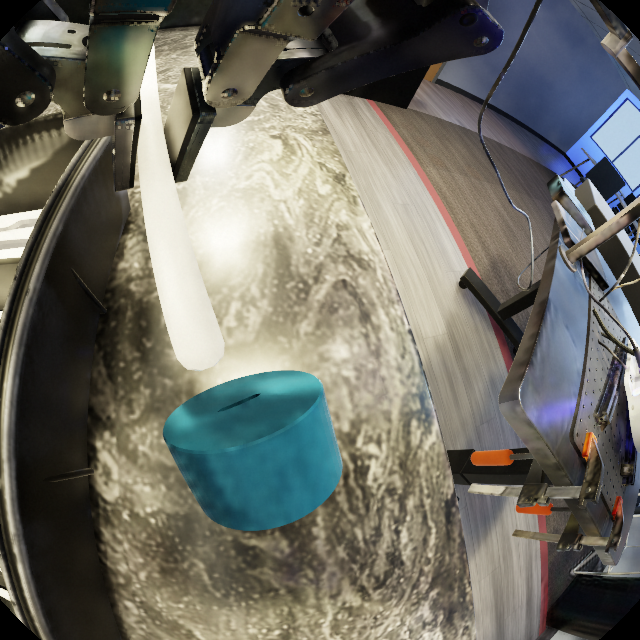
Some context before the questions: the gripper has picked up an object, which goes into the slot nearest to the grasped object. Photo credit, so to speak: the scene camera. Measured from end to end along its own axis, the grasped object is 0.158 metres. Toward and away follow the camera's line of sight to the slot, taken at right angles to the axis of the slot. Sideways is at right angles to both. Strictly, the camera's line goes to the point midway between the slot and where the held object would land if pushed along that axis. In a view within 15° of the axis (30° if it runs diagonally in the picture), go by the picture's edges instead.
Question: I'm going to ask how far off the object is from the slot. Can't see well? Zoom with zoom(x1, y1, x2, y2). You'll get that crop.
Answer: zoom(50, 210, 370, 530)
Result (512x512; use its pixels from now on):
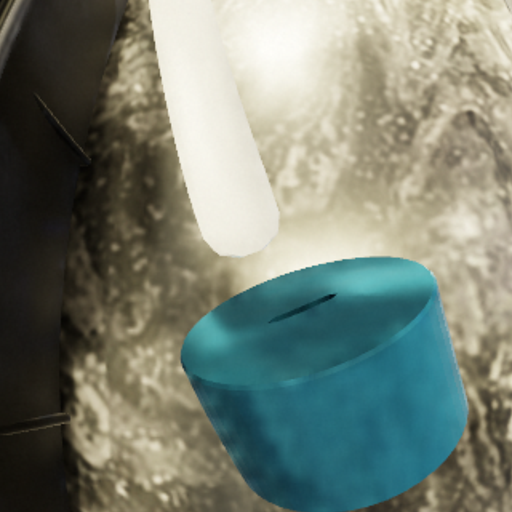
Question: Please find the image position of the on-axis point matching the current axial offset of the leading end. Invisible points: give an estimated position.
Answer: [279, 233]
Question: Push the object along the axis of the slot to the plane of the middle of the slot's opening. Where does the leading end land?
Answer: [282, 335]
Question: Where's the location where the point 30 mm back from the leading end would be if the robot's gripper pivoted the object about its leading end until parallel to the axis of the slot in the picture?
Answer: [200, 57]
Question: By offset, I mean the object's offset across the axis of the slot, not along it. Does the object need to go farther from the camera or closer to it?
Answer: Farther from the camera, by 8.0 mm.
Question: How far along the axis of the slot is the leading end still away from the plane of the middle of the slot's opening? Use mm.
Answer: 14.1 mm
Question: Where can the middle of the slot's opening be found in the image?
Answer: [303, 308]
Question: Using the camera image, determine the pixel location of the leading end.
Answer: [253, 253]
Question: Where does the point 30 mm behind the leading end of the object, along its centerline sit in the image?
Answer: [192, 74]
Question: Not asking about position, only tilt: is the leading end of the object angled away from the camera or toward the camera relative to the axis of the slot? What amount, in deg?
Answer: toward, 14°
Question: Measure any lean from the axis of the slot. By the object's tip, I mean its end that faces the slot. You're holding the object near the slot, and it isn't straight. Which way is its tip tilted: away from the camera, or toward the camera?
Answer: toward
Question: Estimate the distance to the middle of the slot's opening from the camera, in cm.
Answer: 8.4 cm
